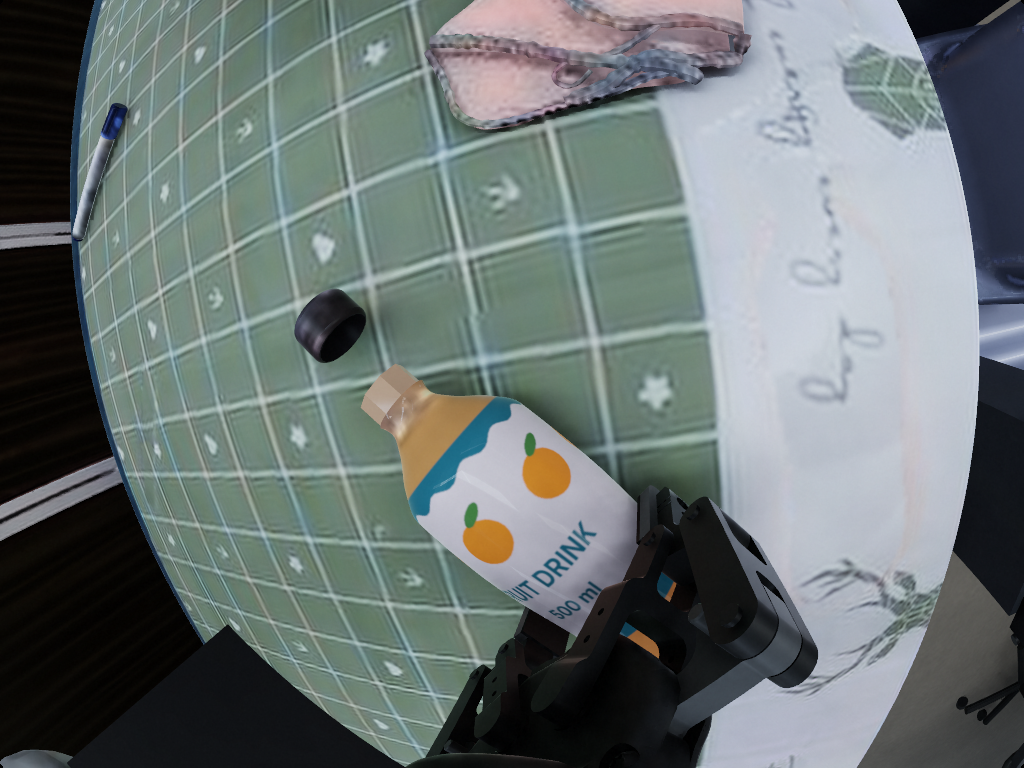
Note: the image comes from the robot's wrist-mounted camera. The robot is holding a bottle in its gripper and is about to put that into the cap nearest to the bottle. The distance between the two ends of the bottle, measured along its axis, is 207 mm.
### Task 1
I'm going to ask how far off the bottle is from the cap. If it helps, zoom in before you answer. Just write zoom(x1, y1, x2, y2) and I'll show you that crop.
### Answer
zoom(330, 240, 640, 550)
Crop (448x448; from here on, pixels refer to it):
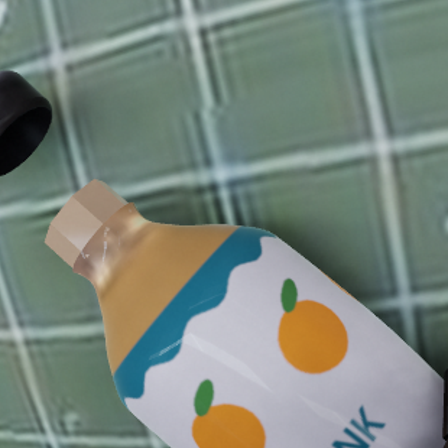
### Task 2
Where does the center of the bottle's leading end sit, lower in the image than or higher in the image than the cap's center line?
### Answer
Lower
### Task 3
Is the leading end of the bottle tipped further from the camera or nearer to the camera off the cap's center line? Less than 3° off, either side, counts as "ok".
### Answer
ok
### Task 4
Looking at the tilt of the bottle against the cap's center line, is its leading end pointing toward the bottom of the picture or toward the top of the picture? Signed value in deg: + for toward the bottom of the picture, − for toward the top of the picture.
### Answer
1
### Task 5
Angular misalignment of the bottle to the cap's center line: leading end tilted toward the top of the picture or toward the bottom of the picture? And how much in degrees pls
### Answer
Down, 1°
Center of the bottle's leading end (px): (74, 211)
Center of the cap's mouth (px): (19, 141)
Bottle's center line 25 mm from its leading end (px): (138, 268)
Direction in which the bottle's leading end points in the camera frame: [-0.77, -0.64, 0.05]
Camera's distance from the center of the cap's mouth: 19.2 cm
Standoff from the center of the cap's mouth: 27.3 mm
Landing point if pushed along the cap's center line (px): (10, 151)
